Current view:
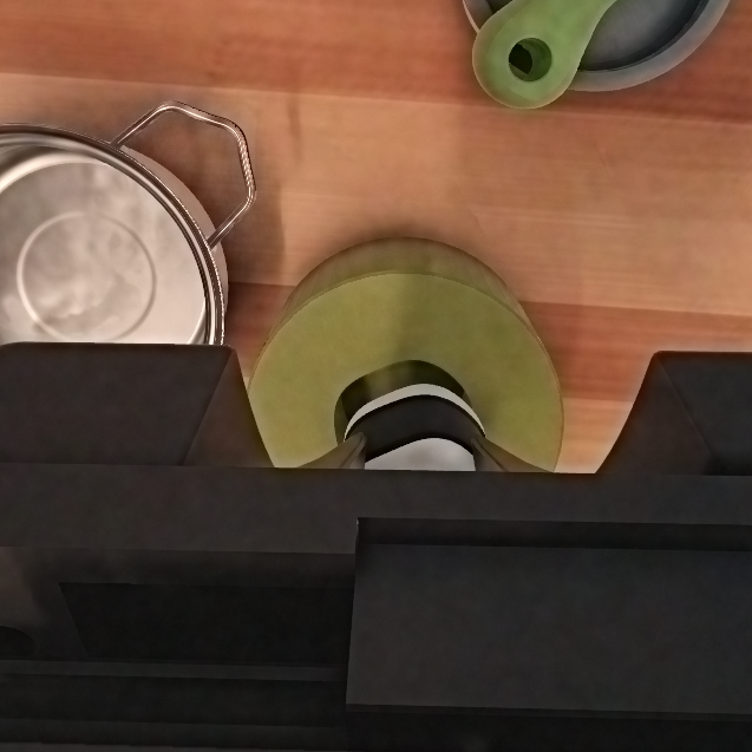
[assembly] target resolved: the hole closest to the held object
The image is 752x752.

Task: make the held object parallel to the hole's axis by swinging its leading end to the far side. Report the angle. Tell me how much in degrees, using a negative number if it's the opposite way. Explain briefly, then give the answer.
Leading end at (414, 445)
10 mm back along its center line: (415, 469)
If it were straight, that would be at (415, 469)
The difference has a component of 0.2 px to the near side
At about 3.94 px/mm, that's 0.2 / 3.94 = 0.1 mm
Its tail end leans asin(0.1 / 10) = 1° that way, so its leading end points to the far side
Answer: -1
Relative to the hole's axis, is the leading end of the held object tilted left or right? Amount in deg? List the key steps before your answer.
Leading end at (414, 445)
10 mm back along its center line: (415, 469)
If it were straight, that would be at (415, 469)
The difference has a component of 0.1 px left
At about 4.25 px/mm, that's 0.1 / 4.25 = 0.0 mm
Its tail end leans asin(0.0 / 10) = 0° that way
Answer: 0°
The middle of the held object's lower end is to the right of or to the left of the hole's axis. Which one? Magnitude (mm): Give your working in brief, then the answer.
Leading end at (414, 445), hole at (403, 426)
Gap along the axis ≈ 4.6 mm
Pushed straight in, it lands at (414, 435)
Its miss has a component of 9.8 px right
Scale that way ≈ 3.89 px/mm
Offset = 9.8 / 3.89 = 2.5 mm
Answer: Right, 2.5 mm
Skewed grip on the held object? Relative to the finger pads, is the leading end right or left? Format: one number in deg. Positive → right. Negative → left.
-1
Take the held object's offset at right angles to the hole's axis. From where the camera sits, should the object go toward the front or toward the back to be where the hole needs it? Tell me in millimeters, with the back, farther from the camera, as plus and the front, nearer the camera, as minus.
-2.7 mm
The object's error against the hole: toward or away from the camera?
Away
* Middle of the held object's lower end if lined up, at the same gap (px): (404, 436)
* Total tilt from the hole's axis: 0°
